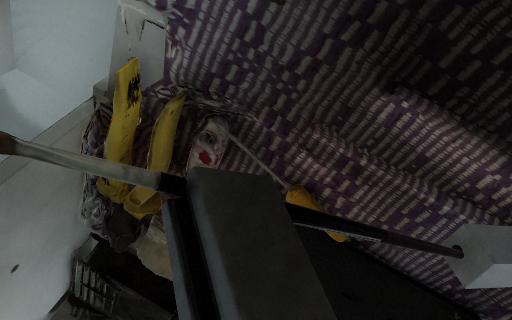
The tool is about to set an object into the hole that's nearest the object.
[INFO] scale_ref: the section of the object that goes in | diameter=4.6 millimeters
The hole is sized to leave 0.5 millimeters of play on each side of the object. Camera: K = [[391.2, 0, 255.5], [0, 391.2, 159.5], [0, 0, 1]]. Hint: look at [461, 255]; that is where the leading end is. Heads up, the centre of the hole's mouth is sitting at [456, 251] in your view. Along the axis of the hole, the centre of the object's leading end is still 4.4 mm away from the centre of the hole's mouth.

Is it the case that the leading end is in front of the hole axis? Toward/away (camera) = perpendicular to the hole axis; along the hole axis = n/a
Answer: yes
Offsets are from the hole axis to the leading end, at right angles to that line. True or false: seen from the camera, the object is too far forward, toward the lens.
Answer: True
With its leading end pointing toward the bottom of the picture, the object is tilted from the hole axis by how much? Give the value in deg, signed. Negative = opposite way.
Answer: 7.1
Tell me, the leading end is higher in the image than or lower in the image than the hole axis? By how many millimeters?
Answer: lower, 1.5 mm
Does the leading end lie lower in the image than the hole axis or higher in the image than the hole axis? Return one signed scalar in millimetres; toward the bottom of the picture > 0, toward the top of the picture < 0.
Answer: 1.5
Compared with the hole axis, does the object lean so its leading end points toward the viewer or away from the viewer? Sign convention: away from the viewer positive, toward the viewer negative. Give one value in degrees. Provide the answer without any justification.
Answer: 10.2
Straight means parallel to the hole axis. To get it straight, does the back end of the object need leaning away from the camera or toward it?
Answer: Away from the camera
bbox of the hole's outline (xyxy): [451, 245, 462, 258]
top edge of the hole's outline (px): [456, 245]
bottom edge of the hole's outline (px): [457, 258]
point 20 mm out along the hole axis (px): [423, 251]
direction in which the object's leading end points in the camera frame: [0.81, 0.26, 0.52]
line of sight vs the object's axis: 29.0°
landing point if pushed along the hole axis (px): [469, 255]
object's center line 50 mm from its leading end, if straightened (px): [367, 254]
